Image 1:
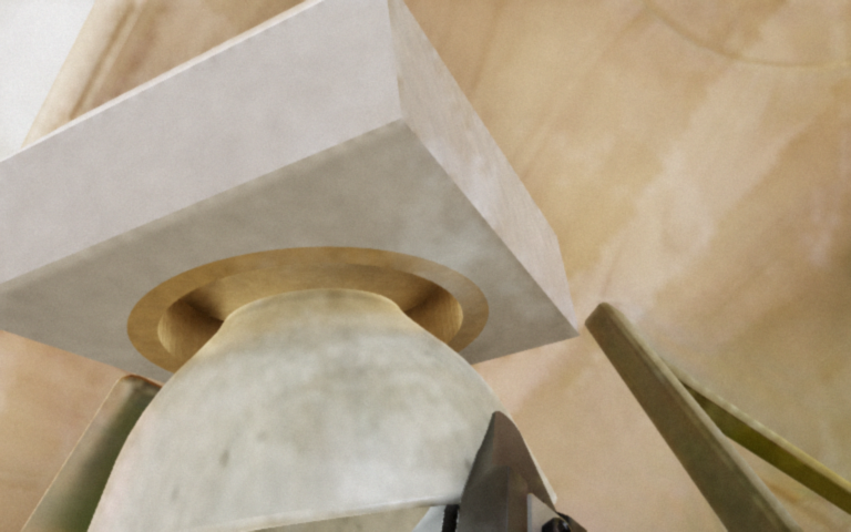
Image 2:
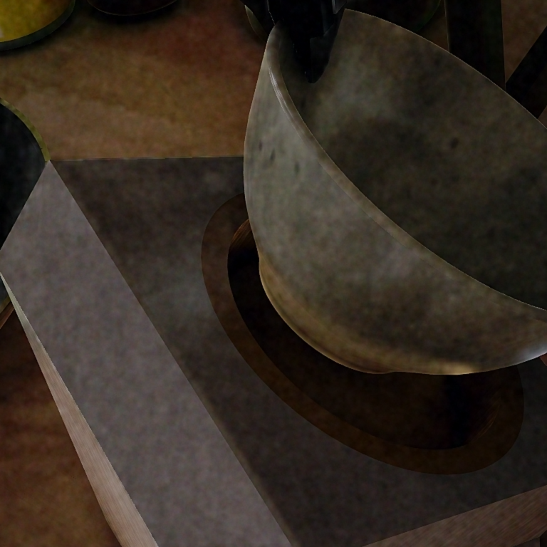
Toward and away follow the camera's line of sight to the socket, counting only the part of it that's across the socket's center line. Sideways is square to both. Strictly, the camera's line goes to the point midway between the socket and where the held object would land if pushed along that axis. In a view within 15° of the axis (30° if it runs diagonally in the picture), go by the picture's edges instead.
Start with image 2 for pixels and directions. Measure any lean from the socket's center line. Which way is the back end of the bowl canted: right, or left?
It's canted right.

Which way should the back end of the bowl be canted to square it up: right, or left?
It should be canted left.

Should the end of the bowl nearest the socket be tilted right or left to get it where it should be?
right

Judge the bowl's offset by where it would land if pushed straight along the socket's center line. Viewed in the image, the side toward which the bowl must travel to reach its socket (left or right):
Right

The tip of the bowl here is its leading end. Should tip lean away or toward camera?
away

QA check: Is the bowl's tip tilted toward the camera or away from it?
The tip is tilted 3° toward the camera.

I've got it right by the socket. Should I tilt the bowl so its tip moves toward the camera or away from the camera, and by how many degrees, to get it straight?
Tip away from the camera, 3°

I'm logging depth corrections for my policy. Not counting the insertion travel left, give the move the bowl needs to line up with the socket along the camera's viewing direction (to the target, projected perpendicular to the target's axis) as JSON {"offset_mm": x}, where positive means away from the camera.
{"offset_mm": 6}
